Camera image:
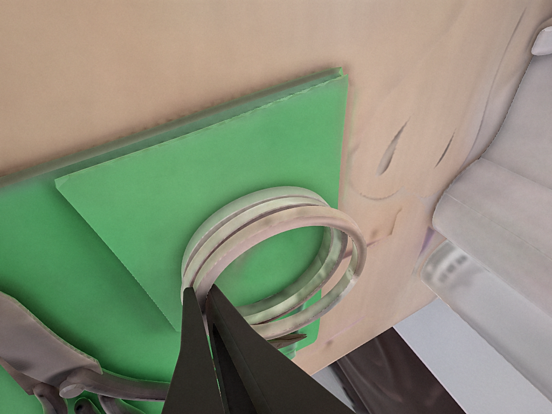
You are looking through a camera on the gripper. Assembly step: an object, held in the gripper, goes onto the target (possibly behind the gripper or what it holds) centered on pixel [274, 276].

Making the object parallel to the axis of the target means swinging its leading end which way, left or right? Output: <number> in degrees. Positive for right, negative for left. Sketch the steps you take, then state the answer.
Leading end at [284, 278]
10 mm back along its center line: [292, 295]
If it were straight, that would be at [294, 294]
The difference has a component of 1.8 px left
At about 2.21 px/mm, that's 1.8 / 2.21 = 0.8 mm
Its tail end leans asin(0.8 / 10) = 5° that way, so its leading end points right
Answer: -5
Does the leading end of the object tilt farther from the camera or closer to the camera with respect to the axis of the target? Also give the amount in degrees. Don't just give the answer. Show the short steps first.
If it were straight, the object would be seen about 57° from end-on
It's seen about 57° from end-on
Its tail end leans 57 - 57 = 0°
Answer: 0 degrees
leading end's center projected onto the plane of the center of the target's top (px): [280, 273]
